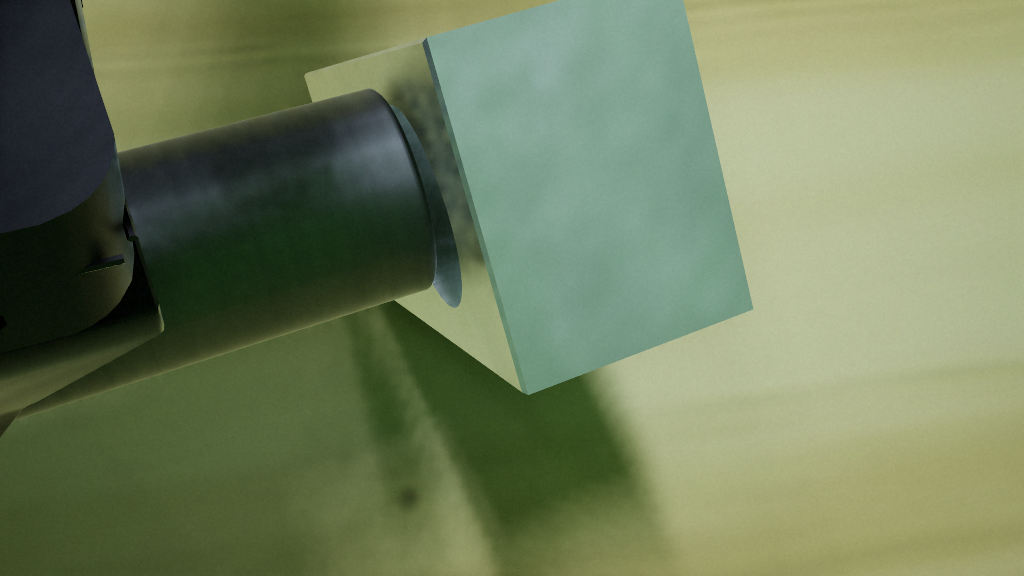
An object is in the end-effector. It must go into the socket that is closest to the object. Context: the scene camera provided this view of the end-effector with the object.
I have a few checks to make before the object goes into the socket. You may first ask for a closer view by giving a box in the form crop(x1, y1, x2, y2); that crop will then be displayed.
crop(130, 0, 550, 420)
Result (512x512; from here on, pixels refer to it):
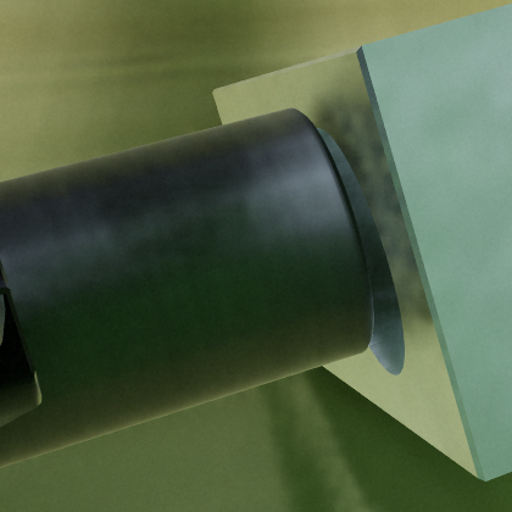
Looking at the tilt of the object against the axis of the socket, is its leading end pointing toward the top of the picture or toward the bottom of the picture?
down
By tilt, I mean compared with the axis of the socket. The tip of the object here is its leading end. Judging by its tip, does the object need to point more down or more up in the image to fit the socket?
up
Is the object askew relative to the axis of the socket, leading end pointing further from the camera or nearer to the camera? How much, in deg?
further, 1.9°
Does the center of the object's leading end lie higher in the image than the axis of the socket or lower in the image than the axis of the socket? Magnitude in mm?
higher, 4 mm
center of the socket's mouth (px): (355, 253)
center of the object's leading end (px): (328, 231)
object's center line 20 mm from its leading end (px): (174, 275)
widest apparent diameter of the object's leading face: 255 px
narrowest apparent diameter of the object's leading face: 57 px
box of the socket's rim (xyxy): [309, 128, 404, 374]
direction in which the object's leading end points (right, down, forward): [0.91, -0.30, 0.29]
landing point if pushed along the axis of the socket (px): (346, 225)
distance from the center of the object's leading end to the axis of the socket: 4 mm
